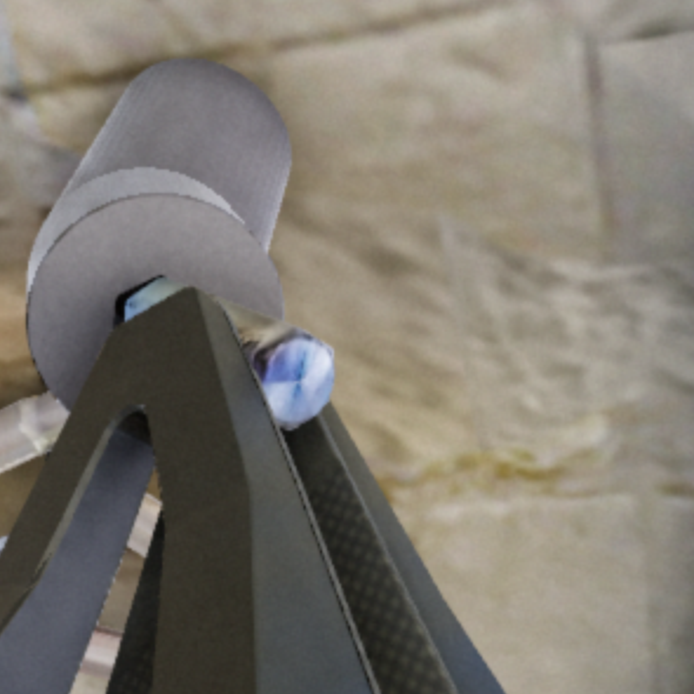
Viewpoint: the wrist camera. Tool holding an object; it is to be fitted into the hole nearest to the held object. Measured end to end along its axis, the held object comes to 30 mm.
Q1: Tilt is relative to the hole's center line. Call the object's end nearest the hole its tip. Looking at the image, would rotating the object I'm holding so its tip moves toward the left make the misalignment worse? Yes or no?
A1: Yes
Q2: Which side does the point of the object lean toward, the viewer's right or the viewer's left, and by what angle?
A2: The viewer's left, 22.9°
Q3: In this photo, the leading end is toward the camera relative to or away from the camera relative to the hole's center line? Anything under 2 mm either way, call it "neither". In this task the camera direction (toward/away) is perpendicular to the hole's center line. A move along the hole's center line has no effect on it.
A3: neither
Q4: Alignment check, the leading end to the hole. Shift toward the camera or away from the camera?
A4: away
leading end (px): [157, 319]
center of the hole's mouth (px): [157, 322]
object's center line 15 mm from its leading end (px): [222, 347]
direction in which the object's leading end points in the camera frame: [-0.53, -0.21, 0.82]
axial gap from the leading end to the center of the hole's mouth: 2 mm
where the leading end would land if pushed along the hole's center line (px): [156, 315]
